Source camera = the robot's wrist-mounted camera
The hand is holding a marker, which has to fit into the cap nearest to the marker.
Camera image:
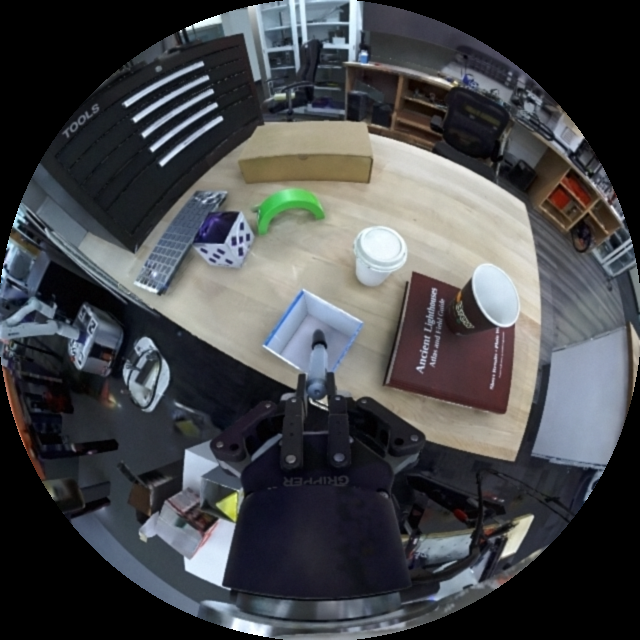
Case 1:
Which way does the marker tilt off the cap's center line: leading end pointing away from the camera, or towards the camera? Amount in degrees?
away, 10°
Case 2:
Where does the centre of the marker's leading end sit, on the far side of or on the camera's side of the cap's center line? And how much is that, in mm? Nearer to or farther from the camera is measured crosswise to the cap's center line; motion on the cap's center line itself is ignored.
camera's side, 0.1 mm
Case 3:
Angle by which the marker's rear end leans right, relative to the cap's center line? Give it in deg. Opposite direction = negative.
-3
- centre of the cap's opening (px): (319, 346)
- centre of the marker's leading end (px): (319, 349)
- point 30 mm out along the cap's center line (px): (320, 357)
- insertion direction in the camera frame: [-0.03, -0.35, 0.94]
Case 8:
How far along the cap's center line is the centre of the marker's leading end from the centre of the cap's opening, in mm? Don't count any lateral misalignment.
Unclear from this far: about 0 to 15 mm. A closer look would help.
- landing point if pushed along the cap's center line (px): (319, 346)
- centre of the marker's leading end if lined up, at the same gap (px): (319, 349)
